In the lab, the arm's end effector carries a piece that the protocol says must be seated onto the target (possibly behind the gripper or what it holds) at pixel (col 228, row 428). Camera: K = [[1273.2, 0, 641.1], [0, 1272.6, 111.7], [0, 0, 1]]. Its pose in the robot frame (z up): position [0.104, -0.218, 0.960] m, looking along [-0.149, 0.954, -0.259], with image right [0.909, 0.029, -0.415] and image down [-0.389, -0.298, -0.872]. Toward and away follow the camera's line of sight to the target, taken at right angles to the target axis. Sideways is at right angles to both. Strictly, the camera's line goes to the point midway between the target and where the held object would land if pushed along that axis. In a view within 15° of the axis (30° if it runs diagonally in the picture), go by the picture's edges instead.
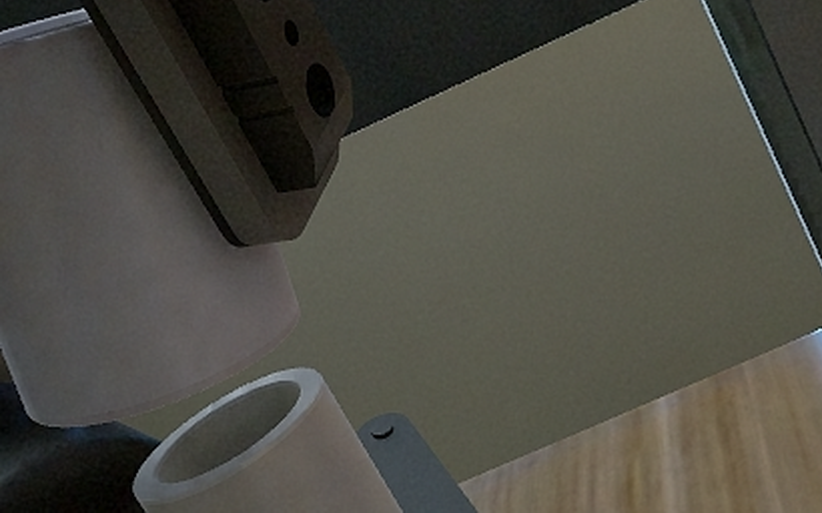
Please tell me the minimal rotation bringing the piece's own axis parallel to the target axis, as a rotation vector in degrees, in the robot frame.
[3, -11, 0]
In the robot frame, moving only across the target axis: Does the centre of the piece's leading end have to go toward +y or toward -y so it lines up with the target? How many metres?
+y, 0.0029 m
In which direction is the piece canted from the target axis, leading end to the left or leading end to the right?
Left
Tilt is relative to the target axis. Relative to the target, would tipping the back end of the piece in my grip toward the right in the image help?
No
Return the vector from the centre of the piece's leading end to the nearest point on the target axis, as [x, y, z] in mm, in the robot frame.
[0.1, 2.9, 0.0]
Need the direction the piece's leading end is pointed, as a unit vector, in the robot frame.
[-0.18, -0.05, -0.98]
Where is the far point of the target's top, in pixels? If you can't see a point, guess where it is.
[211, 402]
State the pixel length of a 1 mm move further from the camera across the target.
2.4
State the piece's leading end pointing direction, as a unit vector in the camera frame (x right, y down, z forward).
[0.24, 0.94, 0.24]
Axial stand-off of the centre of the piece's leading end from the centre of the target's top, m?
0.0129 m
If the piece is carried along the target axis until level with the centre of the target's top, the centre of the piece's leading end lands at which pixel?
[220, 440]
